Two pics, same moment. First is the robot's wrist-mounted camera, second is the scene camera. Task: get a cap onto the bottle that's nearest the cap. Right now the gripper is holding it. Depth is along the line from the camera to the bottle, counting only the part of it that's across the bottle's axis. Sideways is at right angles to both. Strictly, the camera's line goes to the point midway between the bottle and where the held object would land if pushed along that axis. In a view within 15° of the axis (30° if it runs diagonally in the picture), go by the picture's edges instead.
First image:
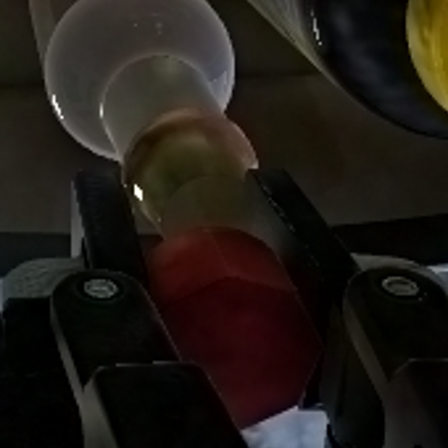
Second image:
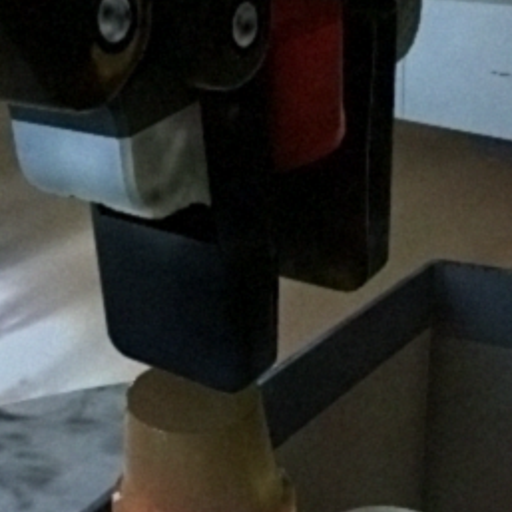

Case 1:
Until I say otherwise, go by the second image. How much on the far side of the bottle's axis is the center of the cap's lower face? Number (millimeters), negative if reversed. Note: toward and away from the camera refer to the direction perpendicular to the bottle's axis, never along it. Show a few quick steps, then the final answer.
The second image: leading end at [241, 137], bottle at [191, 393]
The first image: leading end at [207, 299], bottle at [212, 220]
Let g be the gap along the axis, d the offset away from the second image's camera, and s the offset to the right in the second image
s ≈ 8.7 mm
In the second image it looks 30.4 mm out along the axis: 0.82 g + 0.58 d - 0.02 s = 30.4
In the first image it looks -5.5 mm across the axis (right is positive): -0.99 d - 0.16 s = -5.5
Solving: g = 34.4 mm, d = 4.1 mm
So: +4.1
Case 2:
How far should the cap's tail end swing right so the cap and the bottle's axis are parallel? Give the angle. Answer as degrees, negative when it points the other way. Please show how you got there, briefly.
Leading end at [241, 137]
10 mm back along its center line: [237, 57]
If it were straight, that would be at [237, 56]
The difference has a component of 0.8 px right
At about 8.88 px/mm, that's 0.8 / 8.88 = 0.1 mm
Its tail end leans asin(0.1 / 10) = 1° that way, so its leading end points left
So: -1
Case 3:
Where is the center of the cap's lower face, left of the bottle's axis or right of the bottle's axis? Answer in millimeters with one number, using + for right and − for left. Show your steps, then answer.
Leading end at [241, 137], bottle at [191, 393]
Gap along the axis ≈ 34.4 mm
Pushed straight on, it lands at [254, 372]
Its miss has a component of 64.5 px right
Scale that way ≈ 7.45 px/mm
Offset = 64.5 / 7.45 = 8.7 mm
So: +8.7
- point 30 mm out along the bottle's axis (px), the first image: [255, 310]
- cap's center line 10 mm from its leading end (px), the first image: [223, 337]
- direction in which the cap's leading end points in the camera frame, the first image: [-0.01, -0.32, 0.95]
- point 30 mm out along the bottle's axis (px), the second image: [172, 192]
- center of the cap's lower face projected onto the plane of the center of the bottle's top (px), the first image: [165, 197]
